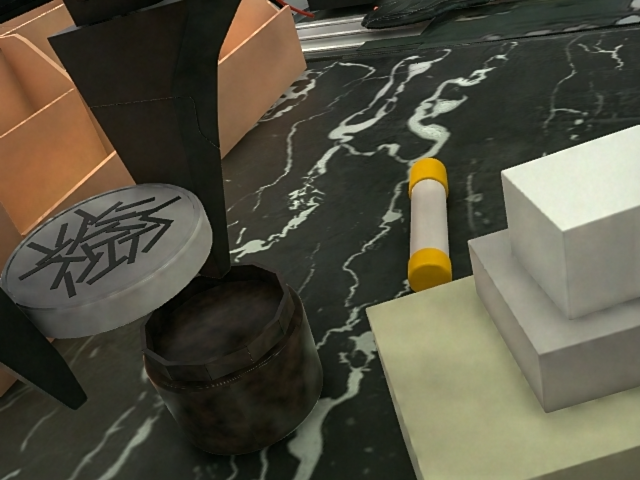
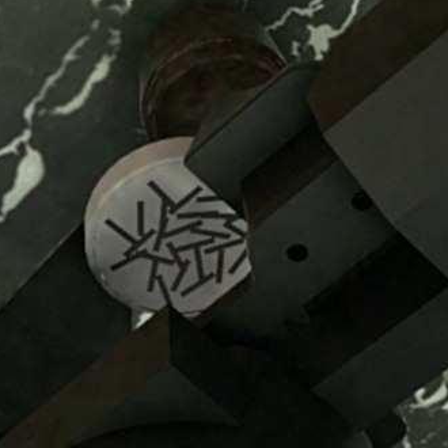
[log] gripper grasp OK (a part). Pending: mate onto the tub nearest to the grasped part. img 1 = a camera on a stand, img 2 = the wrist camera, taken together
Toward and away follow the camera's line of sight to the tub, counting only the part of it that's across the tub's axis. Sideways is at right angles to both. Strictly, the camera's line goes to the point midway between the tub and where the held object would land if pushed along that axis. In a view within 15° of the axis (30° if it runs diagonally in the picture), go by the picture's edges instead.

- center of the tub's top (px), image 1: [213, 309]
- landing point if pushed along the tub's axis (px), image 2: [171, 153]
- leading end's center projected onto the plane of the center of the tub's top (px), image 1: [159, 348]
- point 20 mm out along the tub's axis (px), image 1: [186, 249]

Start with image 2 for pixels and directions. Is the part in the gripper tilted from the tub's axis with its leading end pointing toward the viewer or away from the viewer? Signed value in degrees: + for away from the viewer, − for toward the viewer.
-3

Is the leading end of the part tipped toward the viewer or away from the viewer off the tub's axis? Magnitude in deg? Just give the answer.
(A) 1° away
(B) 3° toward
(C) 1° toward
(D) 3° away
B
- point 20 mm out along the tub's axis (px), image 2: [237, 166]
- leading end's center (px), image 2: [182, 217]
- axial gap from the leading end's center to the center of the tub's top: 27 mm

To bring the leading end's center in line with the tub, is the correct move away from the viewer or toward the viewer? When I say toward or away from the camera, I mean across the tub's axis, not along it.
toward

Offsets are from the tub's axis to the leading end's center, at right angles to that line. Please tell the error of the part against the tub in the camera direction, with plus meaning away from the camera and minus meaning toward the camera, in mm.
+6 mm
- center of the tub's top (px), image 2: [224, 122]
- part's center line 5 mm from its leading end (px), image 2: [184, 232]

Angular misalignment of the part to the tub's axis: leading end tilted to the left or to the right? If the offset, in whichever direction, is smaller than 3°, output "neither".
neither
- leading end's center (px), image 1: [115, 266]

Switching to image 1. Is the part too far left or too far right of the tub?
left
